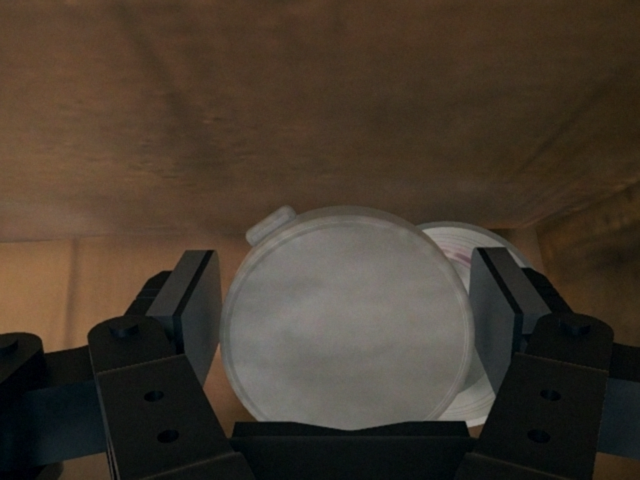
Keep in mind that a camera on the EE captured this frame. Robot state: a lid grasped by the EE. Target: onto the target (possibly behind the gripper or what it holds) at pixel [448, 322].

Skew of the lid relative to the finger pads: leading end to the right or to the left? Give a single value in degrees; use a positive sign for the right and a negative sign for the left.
-1
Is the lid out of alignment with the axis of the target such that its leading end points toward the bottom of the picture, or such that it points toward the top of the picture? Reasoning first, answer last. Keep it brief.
Leading end at (345, 322)
10 mm back along its center line: (346, 339)
If it were straight, that would be at (345, 320)
The difference has a component of 18.2 px toward the bottom of the picture
At about 4.75 px/mm, that's 18.2 / 4.75 = 3.8 mm
Its tail end leans asin(3.8 / 10) = 22° that way, so its leading end points toward the top of the picture
=> up
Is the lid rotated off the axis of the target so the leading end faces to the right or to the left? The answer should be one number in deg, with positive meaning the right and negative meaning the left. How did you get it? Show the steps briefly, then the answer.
Leading end at (345, 322)
10 mm back along its center line: (346, 339)
If it were straight, that would be at (345, 320)
The difference has a component of 1.0 px to the right
At about 4.71 px/mm, that's 1.0 / 4.71 = 0.2 mm
Its tail end leans asin(0.2 / 10) = 1° that way, so its leading end points to the left
=> -1
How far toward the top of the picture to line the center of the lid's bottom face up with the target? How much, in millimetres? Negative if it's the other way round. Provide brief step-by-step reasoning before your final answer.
Leading end at (345, 322), target at (448, 322)
Gap along the axis ≈ 14.2 mm
Pushed straight on, it lands at (345, 323)
Its miss has a component of 1.0 px toward the bottom of the picture
Scale that way ≈ 4.06 px/mm
Offset = 1.0 / 4.06 = 0.2 mm
=> 0.2
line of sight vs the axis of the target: 9°
